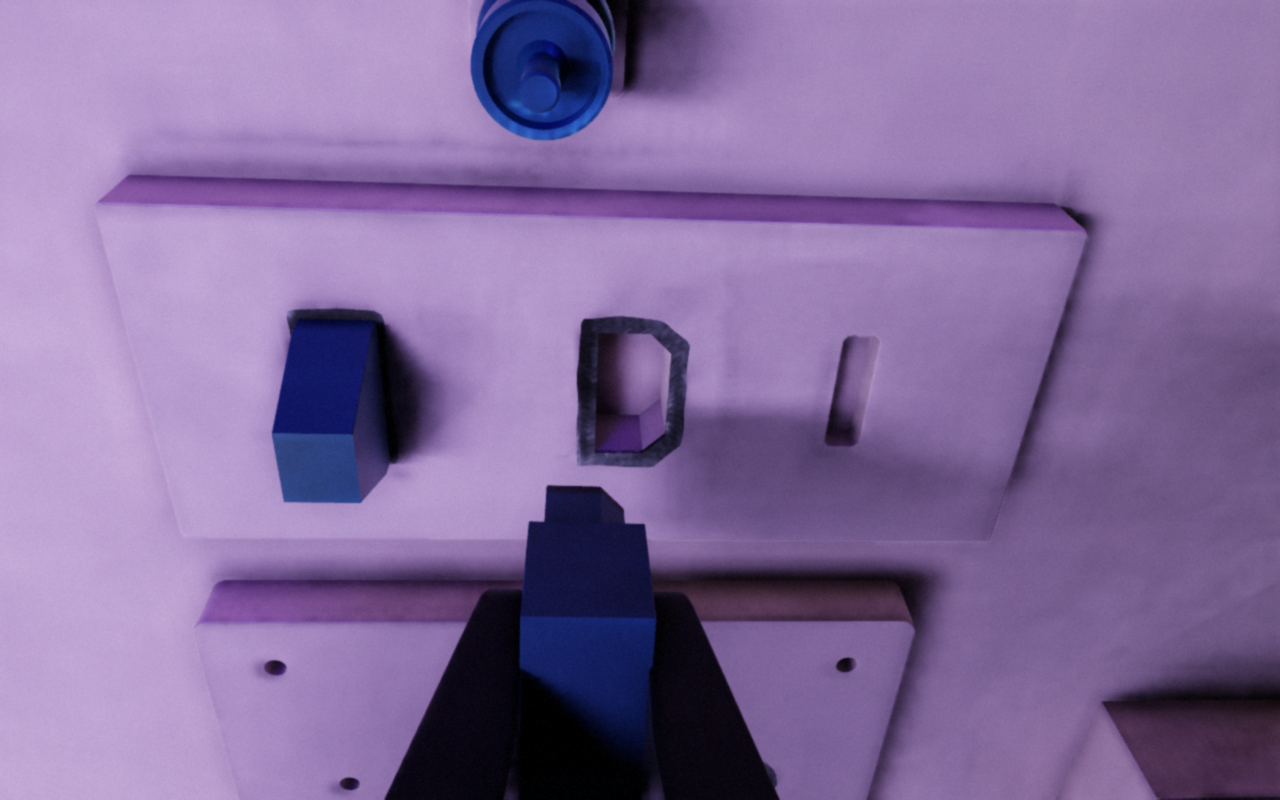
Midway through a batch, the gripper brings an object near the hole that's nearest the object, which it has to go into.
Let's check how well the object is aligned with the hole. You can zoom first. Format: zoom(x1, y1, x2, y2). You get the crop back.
zoom(180, 50, 930, 800)
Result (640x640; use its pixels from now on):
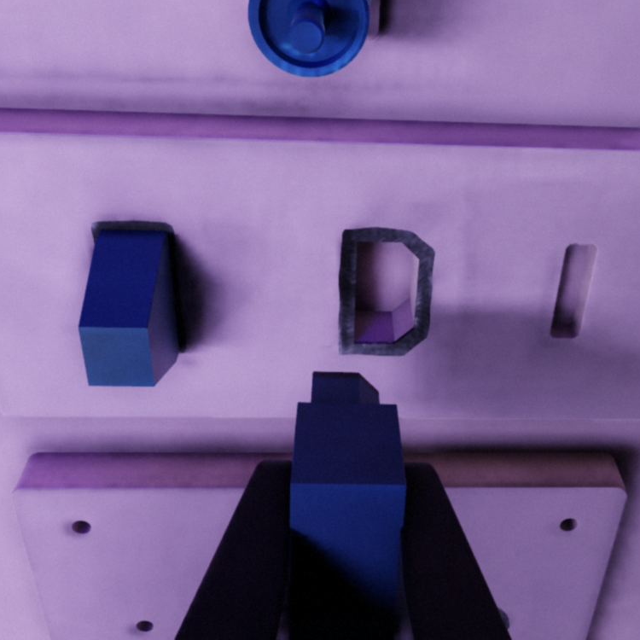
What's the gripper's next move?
Swing the object's tail end 9° farther from the camera, pivoting on its leading end. Move the object 6.8 mm right and 5.3 mm closer to the camera. Then push it straight in.
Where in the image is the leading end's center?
(343, 430)
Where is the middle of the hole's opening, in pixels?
(386, 295)
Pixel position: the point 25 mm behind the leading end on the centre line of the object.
(344, 563)
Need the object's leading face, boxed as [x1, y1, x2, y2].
[310, 371, 378, 484]
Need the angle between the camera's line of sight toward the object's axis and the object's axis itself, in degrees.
33°
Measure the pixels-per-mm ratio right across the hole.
6.5
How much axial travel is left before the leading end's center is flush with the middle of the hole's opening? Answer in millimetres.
24.2 mm
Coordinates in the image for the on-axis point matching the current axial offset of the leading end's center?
(395, 396)
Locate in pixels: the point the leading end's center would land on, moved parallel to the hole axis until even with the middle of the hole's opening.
(343, 325)
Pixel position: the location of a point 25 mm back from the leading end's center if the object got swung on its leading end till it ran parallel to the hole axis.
(344, 589)
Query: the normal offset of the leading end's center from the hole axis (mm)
8.7 mm
